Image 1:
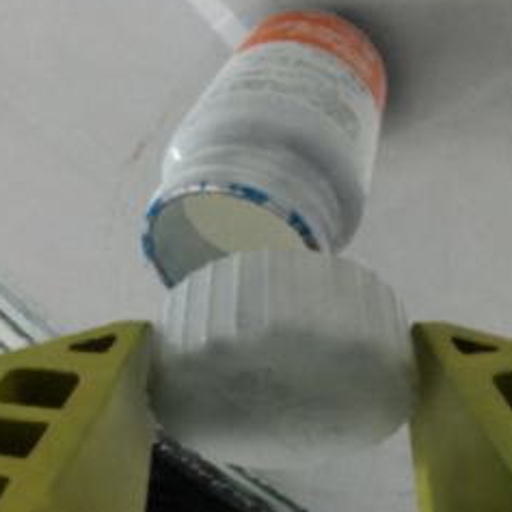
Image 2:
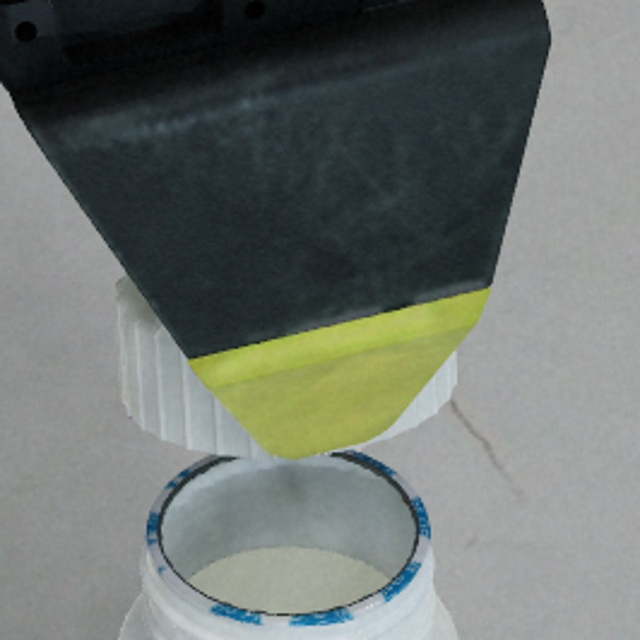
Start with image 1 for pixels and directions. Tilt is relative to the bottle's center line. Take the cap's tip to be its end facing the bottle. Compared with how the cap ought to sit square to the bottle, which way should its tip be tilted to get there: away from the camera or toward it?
Toward it
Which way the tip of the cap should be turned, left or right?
It should be turned to the right.
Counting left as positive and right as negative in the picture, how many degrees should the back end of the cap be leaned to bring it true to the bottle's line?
14°
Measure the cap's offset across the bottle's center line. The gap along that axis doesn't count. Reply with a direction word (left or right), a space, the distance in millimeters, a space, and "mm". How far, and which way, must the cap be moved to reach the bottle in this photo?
left 13 mm
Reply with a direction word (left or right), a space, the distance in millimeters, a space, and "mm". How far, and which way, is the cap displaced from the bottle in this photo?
right 13 mm
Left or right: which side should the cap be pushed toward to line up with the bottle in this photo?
left
